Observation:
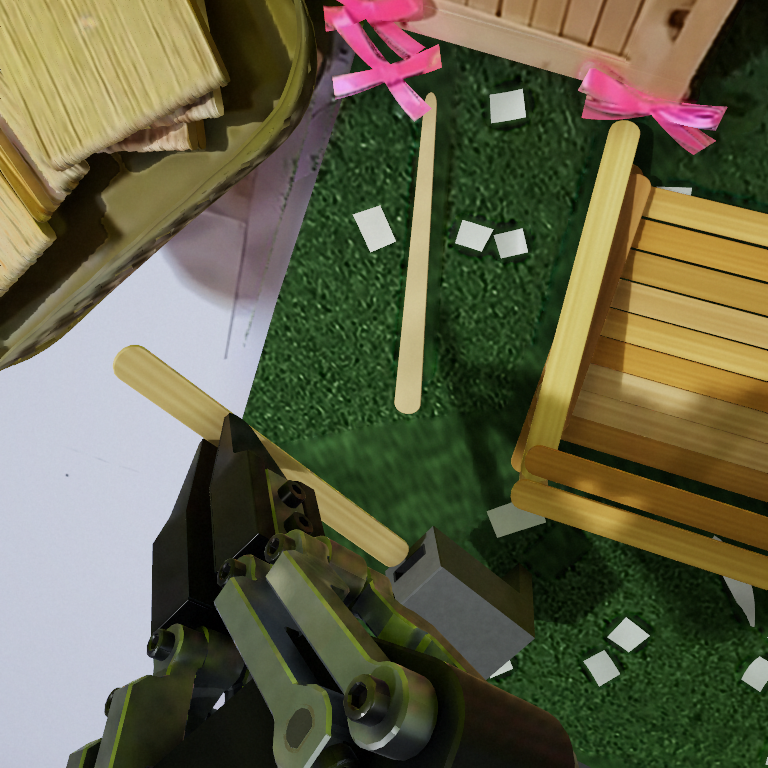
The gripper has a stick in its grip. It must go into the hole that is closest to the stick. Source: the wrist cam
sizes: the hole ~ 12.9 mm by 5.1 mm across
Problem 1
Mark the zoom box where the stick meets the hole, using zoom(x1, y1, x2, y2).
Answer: zoom(320, 490, 470, 640)
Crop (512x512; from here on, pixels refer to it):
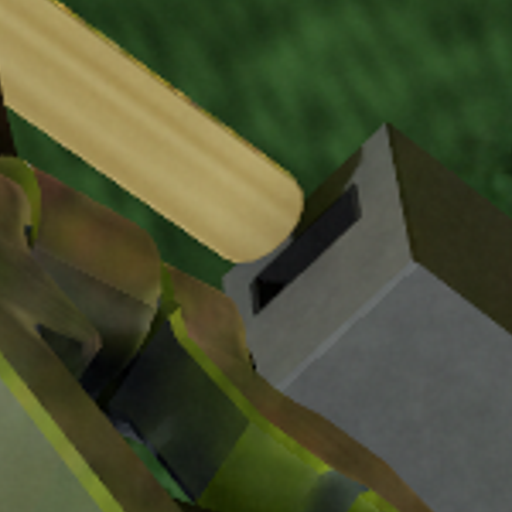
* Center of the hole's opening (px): (304, 249)
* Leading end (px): (283, 234)
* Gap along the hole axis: 2.5 mm
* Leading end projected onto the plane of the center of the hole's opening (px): (303, 249)
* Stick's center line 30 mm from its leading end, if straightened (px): (37, 48)
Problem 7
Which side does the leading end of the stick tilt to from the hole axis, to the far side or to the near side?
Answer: Far side
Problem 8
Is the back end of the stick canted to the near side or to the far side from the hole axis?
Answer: Near side
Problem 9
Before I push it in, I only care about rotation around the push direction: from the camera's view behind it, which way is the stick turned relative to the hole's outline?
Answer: Counterclockwise
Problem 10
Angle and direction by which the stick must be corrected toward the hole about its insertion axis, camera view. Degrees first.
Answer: 13° clockwise
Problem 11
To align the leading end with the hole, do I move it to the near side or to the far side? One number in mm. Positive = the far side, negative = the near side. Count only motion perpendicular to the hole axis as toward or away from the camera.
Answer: -0.3
